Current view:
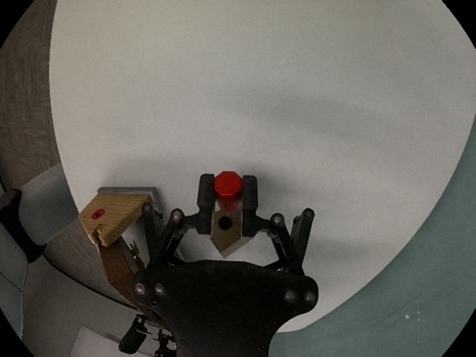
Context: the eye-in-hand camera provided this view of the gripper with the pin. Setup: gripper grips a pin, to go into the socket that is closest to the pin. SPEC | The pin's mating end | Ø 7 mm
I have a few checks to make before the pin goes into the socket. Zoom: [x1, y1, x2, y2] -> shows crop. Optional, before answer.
[180, 150, 280, 250]
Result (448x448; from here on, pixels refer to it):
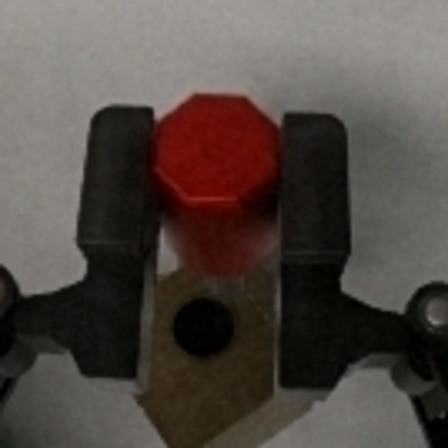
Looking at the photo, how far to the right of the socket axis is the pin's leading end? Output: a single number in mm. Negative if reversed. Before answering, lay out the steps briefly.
Leading end at x=223, y=281, socket at x=203, y=326
Gap along the axis ≈ 12.0 mm
Pushed straight in, it lands at x=231, y=305
Its miss has a component of 33.1 px to the right
Scale that way ≈ 5.24 px/mm
Offset = 33.1 / 5.24 = 6.3 mm
Answer: 6.3
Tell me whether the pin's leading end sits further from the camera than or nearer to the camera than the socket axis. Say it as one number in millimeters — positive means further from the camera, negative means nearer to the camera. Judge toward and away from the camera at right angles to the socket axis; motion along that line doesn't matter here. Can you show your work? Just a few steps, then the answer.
Leading end at x=223, y=281, socket at x=203, y=326
Gap along the axis ≈ 12.0 mm
Pushed straight in, it lands at x=231, y=305
Its miss has a component of 11.4 px further from the camera
Scale that way ≈ 4.85 px/mm
Offset = 11.4 / 4.85 = 2.4 mm
Answer: 2.4
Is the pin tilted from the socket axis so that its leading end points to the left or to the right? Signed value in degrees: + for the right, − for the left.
-3
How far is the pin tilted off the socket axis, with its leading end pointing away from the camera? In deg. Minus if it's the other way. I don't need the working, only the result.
8
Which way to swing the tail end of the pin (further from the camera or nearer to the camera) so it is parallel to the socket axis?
Further
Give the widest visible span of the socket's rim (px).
63 px
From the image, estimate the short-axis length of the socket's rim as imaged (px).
58 px
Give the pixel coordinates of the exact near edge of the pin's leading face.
x=229, y=298
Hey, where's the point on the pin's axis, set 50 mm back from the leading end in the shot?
x=217, y=162
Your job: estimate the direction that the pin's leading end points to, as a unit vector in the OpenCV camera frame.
[-0.02, 0.46, 0.89]
